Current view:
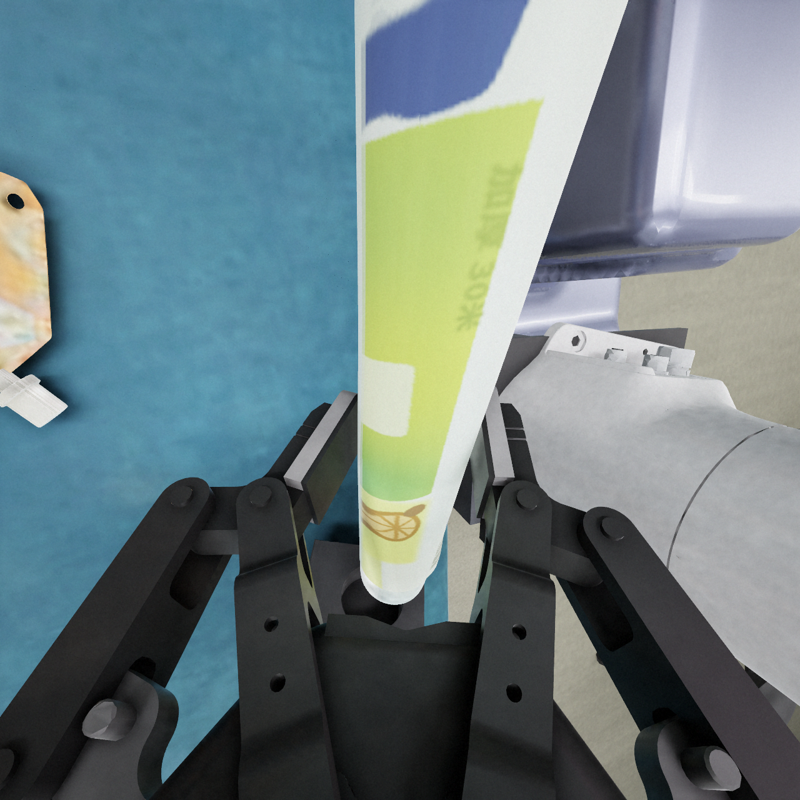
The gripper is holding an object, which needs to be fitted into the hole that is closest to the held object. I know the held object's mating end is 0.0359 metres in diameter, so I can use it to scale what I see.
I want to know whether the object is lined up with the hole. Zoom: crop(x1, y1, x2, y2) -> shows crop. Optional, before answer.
crop(230, 400, 560, 730)
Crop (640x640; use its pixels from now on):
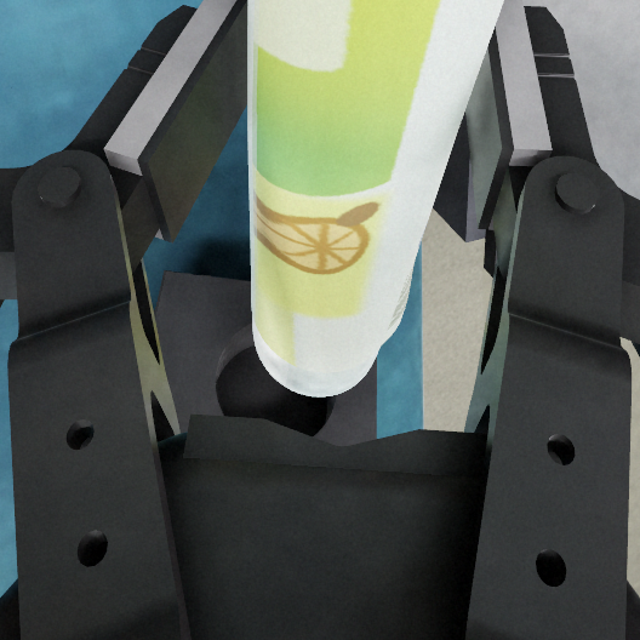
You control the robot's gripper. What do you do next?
Tilt the object's tail end 4° right and 3° away from the camera, pivoting on its leading end. Move the object 6.3 mm left and 6.1 mm towards the camera. Then push it straight in.
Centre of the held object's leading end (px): (316, 329)
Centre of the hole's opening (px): (277, 379)
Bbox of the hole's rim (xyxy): [215, 317, 337, 447]
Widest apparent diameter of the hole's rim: 131 px
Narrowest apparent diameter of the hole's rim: 121 px
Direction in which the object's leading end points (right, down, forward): [-0.07, 0.70, 0.71]
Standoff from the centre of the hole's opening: 26.7 mm
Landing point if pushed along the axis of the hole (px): (303, 366)
